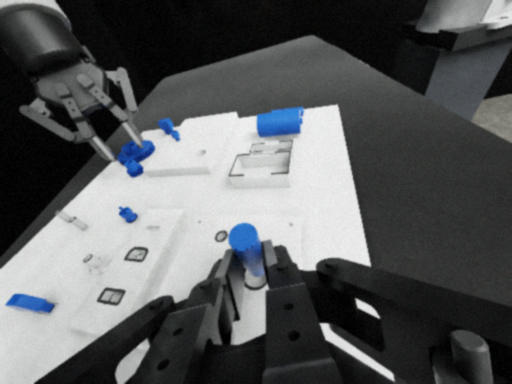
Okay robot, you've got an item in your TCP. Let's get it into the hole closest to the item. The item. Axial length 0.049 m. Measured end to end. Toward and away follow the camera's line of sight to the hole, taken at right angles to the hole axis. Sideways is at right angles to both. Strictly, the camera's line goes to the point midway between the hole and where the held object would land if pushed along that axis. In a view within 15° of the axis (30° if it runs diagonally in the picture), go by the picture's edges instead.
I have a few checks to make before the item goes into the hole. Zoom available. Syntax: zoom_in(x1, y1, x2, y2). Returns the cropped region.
zoom_in(190, 200, 310, 320)
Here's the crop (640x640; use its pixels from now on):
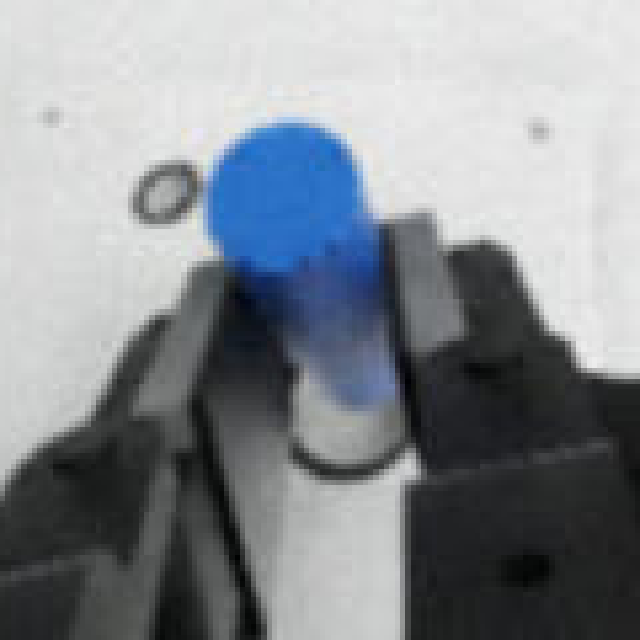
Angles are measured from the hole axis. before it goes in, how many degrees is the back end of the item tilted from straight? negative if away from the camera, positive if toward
+8°
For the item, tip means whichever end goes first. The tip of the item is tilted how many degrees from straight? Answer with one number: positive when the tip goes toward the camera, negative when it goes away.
-8°
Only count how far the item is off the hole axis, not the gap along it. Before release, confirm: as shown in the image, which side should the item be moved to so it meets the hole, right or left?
Left
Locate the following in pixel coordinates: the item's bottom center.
[360, 348]
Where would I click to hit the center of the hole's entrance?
[350, 400]
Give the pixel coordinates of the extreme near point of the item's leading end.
[389, 402]
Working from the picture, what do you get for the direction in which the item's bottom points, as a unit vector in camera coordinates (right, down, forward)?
[0.17, 0.60, 0.78]
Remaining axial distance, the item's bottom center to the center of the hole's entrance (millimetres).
9.3 mm
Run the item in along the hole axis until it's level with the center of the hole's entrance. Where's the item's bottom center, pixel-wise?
[375, 377]
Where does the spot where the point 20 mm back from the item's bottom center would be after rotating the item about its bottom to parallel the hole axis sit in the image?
[325, 278]
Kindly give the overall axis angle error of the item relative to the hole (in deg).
8 deg
